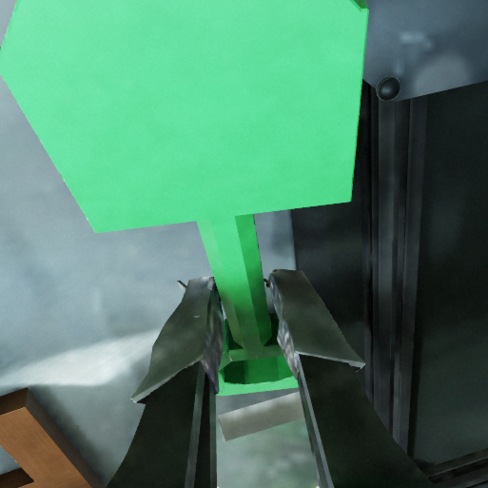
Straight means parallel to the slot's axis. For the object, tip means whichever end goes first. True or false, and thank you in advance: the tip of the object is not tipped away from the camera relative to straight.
False
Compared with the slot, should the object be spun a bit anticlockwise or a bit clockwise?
anticlockwise
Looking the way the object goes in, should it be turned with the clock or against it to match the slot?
Against it
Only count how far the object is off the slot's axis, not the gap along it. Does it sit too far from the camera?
Yes.
